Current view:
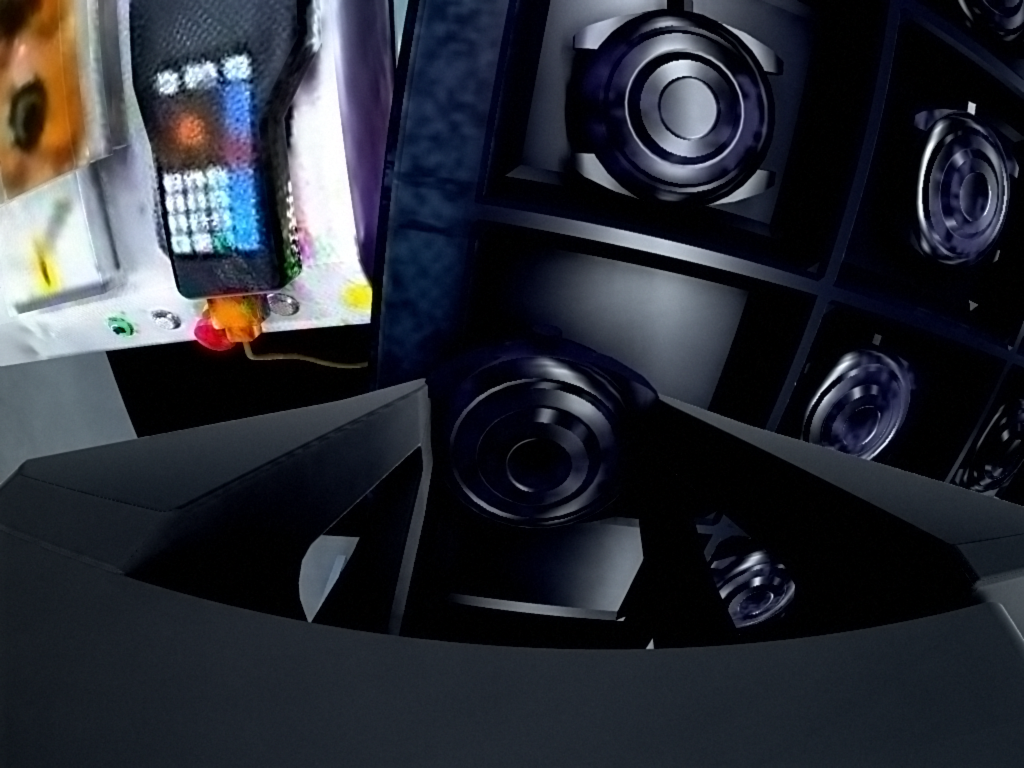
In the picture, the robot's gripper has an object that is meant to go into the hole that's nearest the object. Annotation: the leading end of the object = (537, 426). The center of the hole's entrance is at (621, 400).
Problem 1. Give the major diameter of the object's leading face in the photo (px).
202

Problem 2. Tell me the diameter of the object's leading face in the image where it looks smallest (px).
170

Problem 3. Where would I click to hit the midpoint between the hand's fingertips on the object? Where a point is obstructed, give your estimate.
(538, 417)

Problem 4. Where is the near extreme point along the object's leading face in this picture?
(517, 334)

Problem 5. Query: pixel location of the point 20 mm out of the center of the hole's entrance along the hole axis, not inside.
(638, 459)

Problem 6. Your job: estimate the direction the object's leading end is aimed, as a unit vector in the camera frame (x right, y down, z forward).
[0.04, -0.47, 0.88]

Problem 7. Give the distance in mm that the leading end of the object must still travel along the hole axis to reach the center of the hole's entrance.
4.1 mm

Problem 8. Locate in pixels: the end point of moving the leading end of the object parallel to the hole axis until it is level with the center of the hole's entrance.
(537, 416)

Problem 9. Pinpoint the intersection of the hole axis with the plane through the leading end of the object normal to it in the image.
(624, 410)

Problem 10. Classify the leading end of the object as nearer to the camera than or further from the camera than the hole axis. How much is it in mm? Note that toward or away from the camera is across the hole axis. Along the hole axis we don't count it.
0.5 mm further
